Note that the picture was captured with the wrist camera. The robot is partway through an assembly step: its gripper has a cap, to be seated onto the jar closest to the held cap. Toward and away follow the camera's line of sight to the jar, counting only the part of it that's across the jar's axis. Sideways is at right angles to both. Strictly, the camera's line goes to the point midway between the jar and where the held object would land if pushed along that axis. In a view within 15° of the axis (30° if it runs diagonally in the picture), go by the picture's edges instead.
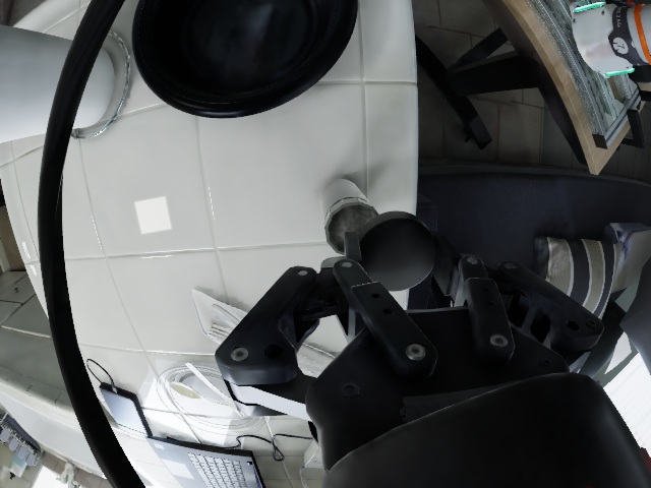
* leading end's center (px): (393, 247)
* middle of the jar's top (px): (354, 230)
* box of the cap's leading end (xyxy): [355, 210, 430, 280]
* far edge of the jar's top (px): (368, 253)
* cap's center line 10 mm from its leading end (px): (396, 255)
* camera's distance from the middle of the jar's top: 18.9 cm
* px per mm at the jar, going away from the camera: 1.4
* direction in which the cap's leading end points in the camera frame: [0.04, -0.44, 0.90]
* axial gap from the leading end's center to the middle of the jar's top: 28.5 mm
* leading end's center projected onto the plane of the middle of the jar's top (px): (382, 230)

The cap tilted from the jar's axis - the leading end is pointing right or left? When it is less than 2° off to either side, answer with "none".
right

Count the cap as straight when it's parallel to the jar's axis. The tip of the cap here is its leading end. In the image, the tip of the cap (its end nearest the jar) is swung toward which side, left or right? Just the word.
right

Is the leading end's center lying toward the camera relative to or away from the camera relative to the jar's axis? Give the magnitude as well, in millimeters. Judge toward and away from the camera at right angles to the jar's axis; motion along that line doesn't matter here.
away, 9.9 mm
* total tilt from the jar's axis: 7°
